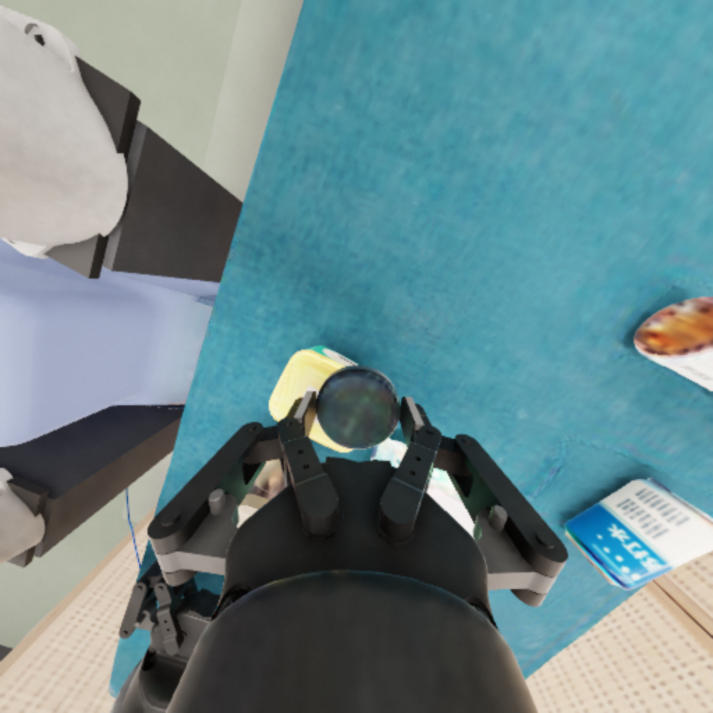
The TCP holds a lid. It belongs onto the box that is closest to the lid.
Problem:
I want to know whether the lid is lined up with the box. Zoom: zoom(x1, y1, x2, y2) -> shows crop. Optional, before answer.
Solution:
zoom(280, 280, 550, 550)
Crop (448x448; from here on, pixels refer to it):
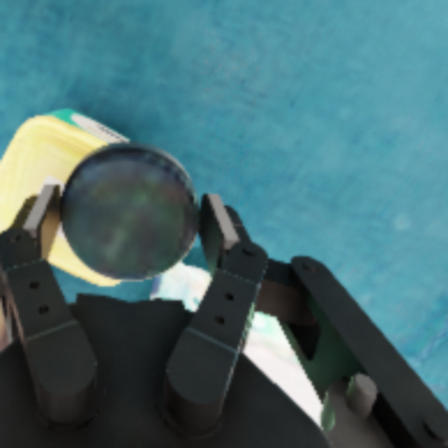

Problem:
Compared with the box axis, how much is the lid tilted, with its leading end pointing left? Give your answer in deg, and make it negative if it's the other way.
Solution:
0

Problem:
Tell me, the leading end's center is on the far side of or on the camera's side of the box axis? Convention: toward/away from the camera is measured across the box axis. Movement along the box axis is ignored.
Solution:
Camera's side

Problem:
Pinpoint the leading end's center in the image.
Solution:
[128, 206]

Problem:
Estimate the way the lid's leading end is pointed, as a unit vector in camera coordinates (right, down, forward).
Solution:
[0.02, -0.24, 0.97]

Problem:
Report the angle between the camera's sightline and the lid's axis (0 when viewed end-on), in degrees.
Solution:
27°

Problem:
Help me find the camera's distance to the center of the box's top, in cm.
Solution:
18.6 cm

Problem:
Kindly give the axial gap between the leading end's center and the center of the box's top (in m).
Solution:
0.0020 m

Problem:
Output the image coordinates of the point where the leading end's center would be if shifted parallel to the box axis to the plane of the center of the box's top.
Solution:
[128, 204]
